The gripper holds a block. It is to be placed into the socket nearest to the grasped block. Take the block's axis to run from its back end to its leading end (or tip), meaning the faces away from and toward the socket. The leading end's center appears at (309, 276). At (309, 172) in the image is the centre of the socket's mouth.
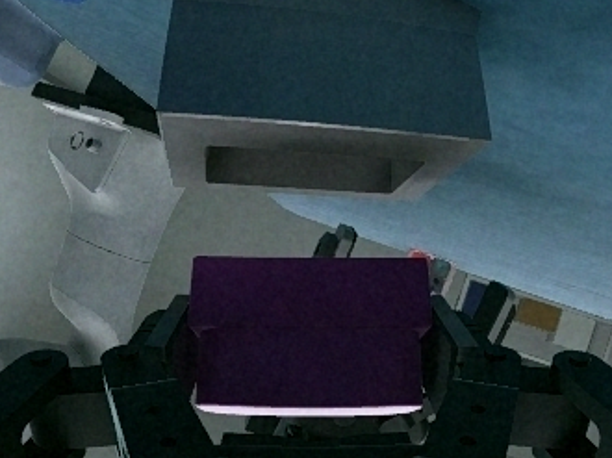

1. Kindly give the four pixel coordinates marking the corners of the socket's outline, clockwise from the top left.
(204, 145), (427, 161), (390, 194), (205, 182)
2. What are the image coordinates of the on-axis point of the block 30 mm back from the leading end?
(309, 380)
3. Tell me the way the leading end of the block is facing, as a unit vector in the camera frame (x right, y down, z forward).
[0.01, -0.88, 0.48]
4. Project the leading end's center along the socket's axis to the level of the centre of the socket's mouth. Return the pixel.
(310, 170)
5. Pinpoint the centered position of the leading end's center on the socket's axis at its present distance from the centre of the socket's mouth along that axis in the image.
(309, 277)
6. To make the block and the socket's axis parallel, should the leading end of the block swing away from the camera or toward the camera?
Toward
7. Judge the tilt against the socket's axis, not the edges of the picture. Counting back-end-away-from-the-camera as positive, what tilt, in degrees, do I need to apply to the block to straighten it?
11 degrees
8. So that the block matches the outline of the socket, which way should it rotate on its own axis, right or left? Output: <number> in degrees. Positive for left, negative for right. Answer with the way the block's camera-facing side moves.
-10
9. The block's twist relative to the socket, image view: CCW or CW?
CCW
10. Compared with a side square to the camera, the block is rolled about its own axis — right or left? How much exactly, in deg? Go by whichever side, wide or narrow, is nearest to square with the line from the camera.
Right, 1°
